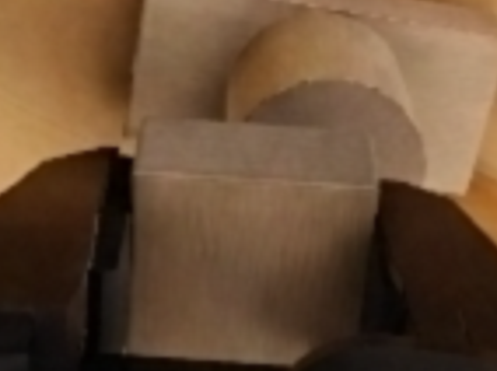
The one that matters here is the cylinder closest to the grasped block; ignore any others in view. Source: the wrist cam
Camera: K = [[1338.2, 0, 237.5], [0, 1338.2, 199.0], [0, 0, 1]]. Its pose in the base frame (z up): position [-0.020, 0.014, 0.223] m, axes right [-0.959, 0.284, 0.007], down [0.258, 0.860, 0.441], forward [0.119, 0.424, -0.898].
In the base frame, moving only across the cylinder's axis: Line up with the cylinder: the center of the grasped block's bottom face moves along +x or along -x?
-x
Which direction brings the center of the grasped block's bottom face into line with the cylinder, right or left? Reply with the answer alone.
right
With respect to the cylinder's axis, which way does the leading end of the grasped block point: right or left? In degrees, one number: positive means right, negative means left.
2.0
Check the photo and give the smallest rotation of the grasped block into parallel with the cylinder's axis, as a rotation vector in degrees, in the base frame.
[4, -3, 0]
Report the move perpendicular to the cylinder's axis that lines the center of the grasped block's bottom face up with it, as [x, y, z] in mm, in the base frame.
[-11.0, 4.3, 0.0]
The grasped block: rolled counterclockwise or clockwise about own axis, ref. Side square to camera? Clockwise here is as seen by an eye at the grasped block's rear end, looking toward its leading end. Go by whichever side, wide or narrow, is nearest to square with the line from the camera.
clockwise
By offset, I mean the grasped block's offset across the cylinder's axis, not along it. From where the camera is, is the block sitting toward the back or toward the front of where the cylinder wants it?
front
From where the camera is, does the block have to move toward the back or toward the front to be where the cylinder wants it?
back
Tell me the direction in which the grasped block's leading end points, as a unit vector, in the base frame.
[-0.05, -0.08, -1.00]
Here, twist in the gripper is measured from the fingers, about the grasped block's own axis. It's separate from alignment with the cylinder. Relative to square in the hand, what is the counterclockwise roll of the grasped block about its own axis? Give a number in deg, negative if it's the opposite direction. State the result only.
0.3
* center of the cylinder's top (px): (326, 171)
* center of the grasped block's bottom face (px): (248, 222)
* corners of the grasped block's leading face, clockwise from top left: (140, 113), (373, 129), (347, 321), (134, 307)
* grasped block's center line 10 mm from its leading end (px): (247, 264)
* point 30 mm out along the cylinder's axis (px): (342, 271)
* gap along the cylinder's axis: 18 mm
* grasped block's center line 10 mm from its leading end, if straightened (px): (249, 258)
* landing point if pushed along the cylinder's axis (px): (246, 165)
